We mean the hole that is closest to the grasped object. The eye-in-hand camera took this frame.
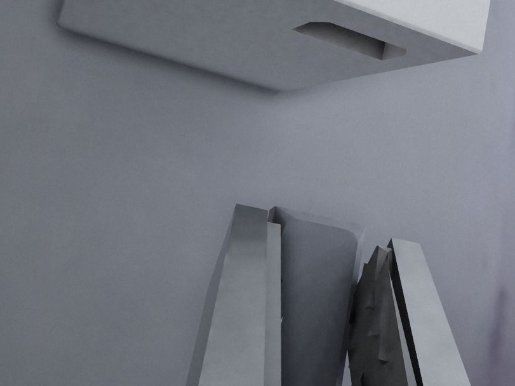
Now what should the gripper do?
Swing the grasped object's tail end 8° away from the viewer, pivoting on its leading end. Twist it 14° clockwise, as seen from its tail end. Shift the grasped object 2 mm away from the viewer. Then slide it straight in.

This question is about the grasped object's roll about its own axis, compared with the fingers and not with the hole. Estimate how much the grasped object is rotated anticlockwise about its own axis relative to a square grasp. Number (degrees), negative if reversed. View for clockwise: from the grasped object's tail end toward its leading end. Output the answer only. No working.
+1

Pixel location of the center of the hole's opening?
(352, 41)

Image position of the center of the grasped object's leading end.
(319, 216)

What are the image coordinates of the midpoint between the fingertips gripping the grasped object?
(313, 271)

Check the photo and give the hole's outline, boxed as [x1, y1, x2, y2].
[293, 22, 406, 59]

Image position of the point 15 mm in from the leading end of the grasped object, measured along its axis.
(300, 321)

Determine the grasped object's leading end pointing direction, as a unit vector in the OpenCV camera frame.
[0.17, -0.93, 0.34]

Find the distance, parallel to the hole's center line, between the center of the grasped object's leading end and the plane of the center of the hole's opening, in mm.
28 mm

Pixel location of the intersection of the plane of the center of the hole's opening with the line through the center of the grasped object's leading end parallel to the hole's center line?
(355, 38)

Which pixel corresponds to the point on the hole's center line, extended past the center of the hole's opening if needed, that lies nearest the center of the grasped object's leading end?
(317, 216)
